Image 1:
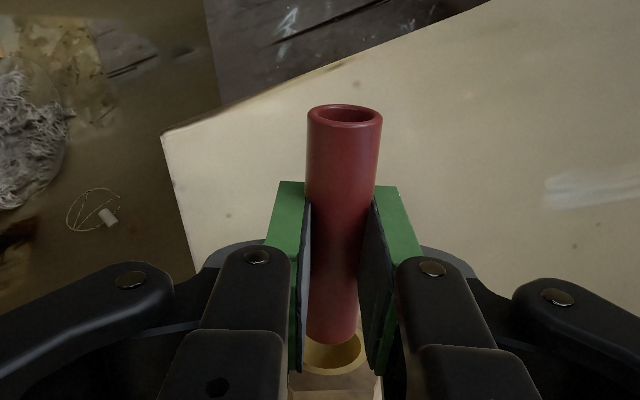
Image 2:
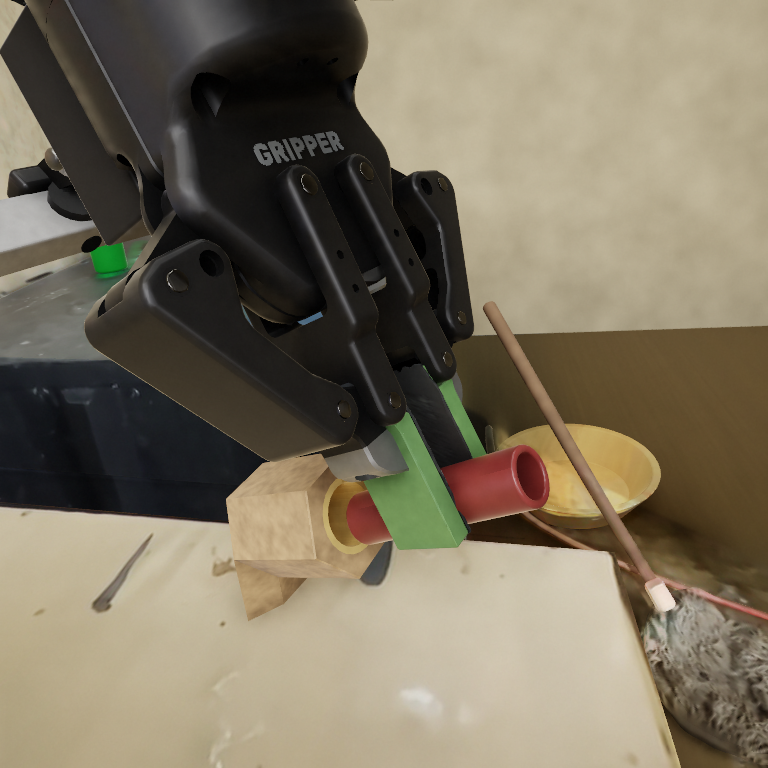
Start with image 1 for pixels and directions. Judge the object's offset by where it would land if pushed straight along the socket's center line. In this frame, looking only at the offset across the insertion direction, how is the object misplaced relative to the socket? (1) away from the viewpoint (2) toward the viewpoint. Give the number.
1
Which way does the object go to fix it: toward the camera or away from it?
Toward the camera, 1.8 mm.
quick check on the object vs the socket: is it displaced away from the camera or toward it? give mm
away from the camera, 1.8 mm
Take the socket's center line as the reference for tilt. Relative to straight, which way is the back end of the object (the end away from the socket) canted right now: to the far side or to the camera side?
Camera side
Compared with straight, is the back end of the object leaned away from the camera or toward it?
Toward the camera
